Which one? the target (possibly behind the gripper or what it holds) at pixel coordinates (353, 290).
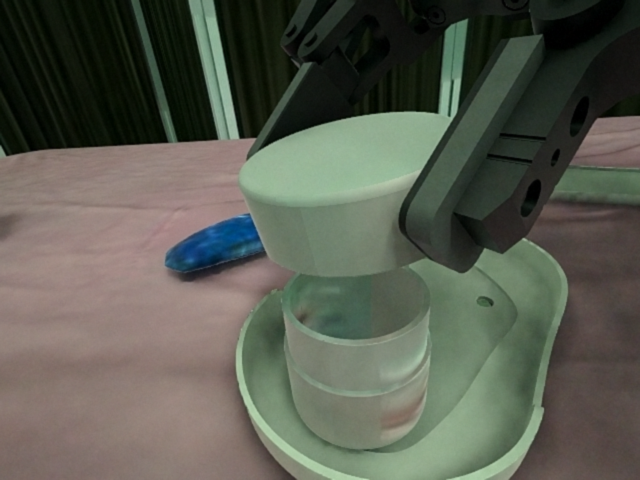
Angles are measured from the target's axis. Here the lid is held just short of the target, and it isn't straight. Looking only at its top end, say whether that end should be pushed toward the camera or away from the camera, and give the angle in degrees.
Away from the camera, 6°
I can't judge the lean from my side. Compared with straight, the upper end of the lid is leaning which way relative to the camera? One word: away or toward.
toward
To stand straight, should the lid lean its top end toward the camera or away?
away
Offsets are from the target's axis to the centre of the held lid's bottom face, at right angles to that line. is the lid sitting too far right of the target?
yes
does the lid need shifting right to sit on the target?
no
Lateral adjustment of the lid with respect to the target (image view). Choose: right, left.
Left
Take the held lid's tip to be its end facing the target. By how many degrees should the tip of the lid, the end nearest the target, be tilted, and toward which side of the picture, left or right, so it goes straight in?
7° to the left
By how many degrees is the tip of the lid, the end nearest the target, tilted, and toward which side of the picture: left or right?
7° to the right
